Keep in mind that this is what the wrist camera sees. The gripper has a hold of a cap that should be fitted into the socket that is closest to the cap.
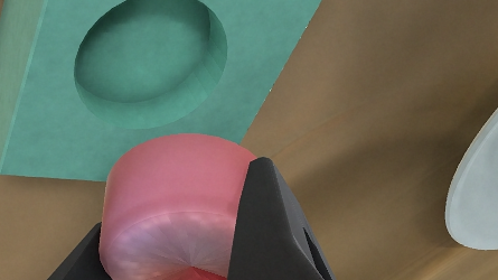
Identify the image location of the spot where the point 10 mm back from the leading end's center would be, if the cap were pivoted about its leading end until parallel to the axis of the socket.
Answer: x=208, y=232
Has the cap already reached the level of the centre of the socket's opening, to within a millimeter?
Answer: no
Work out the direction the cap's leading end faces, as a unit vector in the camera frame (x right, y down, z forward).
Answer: [-0.02, -0.74, 0.67]
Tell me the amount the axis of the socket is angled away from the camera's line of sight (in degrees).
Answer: 38.2
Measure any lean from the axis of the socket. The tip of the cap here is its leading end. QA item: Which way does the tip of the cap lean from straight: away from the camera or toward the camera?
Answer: The tip leans 7.4° away from the camera.
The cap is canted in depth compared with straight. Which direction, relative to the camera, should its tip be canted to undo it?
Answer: Toward the camera
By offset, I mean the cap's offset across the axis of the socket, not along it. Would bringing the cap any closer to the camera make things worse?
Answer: No
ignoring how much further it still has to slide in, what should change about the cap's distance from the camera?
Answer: make it closer
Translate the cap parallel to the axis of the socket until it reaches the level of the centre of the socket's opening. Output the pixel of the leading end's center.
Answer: x=145, y=108
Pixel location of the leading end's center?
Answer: x=189, y=195
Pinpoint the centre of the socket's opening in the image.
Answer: x=153, y=66
